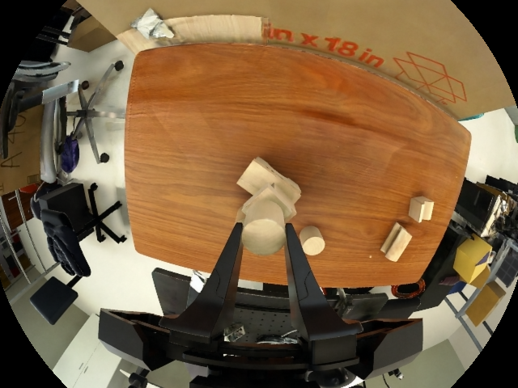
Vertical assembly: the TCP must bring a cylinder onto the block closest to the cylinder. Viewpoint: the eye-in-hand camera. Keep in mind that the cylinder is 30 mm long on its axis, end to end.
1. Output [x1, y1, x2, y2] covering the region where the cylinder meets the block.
[210, 160, 310, 260]
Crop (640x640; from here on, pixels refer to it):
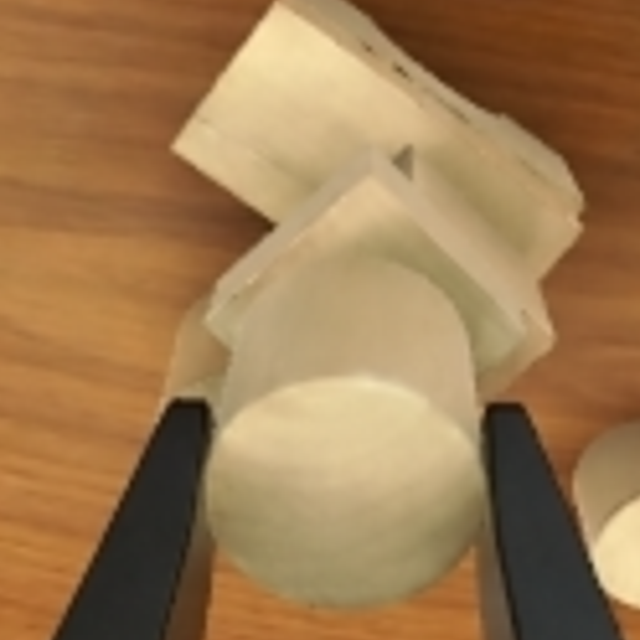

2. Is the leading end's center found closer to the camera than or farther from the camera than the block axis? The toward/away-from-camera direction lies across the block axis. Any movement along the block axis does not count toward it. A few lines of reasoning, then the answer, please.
Leading end at (352, 361), block at (365, 332)
Gap along the axis ≈ 2.4 mm
Pushed straight on, it lands at (352, 353)
Its miss has a component of 21.3 px farther from the camera
Scale that way ≈ 7.29 px/mm
Offset = 21.3 / 7.29 = 2.9 mm
Answer: Farther

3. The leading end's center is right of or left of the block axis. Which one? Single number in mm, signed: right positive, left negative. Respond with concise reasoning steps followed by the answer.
Leading end at (352, 361), block at (365, 332)
Gap along the axis ≈ 2.4 mm
Pushed straight on, it lands at (352, 353)
Its miss has a component of 12.1 px left
Scale that way ≈ 8.04 px/mm
Offset = 12.1 / 8.04 = 1.5 mm
Answer: -1.5
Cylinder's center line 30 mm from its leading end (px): (346, 500)
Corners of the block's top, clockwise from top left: (199, 324), (371, 171), (531, 339), (360, 476)
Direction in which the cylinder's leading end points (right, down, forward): [0.05, -0.36, 0.93]
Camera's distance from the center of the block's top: 14.9 cm
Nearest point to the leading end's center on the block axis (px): (365, 340)
